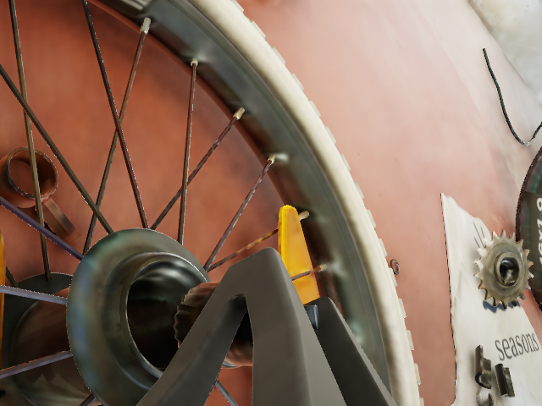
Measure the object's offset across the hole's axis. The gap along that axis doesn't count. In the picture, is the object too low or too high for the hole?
It's too low in the picture.

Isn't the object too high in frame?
No

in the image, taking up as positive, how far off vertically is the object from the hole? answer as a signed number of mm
-5 mm

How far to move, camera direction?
2 mm toward the camera.

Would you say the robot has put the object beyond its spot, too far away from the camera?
Yes

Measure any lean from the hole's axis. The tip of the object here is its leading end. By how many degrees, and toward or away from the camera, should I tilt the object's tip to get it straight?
9 degrees, toward the camera.

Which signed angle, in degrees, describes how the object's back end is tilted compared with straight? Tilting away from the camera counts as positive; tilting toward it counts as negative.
-9°

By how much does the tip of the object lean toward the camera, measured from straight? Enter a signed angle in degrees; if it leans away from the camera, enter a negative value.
-9°

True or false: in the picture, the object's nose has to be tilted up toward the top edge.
False
